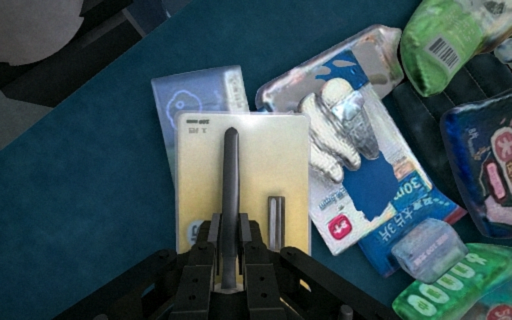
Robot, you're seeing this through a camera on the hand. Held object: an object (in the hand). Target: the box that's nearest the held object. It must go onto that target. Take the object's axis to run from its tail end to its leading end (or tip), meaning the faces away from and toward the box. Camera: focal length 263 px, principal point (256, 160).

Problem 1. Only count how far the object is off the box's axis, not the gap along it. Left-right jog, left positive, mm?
12 mm
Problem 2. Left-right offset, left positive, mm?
-12 mm
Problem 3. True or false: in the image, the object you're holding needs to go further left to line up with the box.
True
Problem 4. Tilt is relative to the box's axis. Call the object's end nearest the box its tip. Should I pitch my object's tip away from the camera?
No.
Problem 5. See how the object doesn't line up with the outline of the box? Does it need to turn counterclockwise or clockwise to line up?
counterclockwise
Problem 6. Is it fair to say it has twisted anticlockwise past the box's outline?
No
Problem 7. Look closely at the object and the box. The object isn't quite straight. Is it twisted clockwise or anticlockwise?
clockwise
